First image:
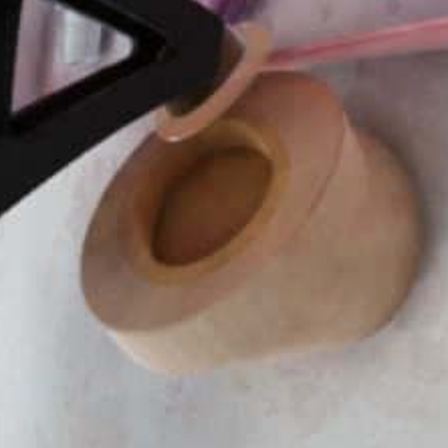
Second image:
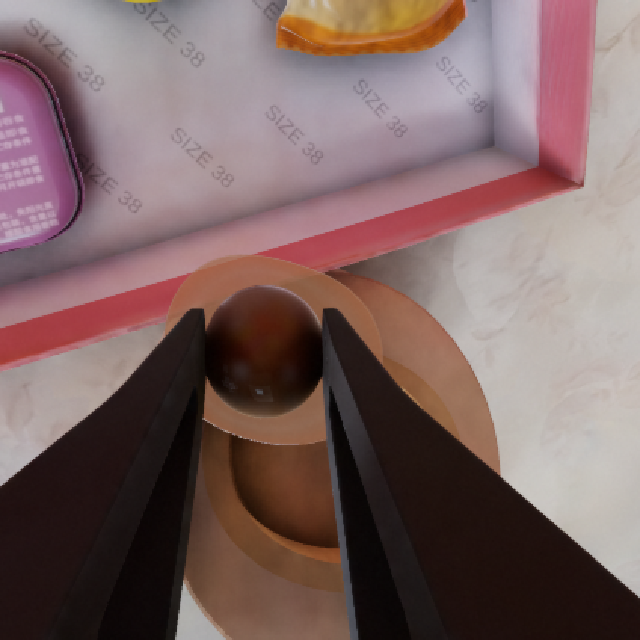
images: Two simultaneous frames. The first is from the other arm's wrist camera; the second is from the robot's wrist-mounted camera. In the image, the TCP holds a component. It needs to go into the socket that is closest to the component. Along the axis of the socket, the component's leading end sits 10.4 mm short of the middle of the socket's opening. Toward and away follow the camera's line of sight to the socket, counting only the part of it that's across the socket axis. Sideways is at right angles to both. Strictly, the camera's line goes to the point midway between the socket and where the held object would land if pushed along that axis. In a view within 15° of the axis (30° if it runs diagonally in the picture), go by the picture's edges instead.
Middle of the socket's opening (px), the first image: (201, 187)
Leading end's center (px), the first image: (213, 78)
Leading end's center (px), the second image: (272, 341)
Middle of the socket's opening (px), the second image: (338, 450)
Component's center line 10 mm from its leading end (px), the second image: (272, 344)
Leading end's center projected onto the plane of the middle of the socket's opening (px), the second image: (263, 343)
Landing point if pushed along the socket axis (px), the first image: (228, 106)

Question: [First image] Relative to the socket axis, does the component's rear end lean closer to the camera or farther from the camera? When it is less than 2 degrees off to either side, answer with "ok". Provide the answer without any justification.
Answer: Farther

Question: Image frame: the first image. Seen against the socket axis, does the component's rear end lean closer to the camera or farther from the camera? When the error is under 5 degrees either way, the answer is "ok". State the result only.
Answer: Farther

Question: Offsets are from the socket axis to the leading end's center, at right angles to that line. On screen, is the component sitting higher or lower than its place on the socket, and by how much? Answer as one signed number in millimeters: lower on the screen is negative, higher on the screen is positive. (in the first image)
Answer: +17 mm

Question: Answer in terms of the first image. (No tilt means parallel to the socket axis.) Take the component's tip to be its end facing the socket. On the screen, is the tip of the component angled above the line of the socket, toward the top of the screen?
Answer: Yes

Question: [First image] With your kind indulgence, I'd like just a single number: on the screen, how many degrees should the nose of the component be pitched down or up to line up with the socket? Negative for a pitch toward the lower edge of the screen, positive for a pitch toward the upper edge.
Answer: -9°

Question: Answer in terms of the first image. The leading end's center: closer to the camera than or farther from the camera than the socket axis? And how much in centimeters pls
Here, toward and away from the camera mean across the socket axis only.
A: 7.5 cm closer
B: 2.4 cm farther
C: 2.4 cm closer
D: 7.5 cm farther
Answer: B
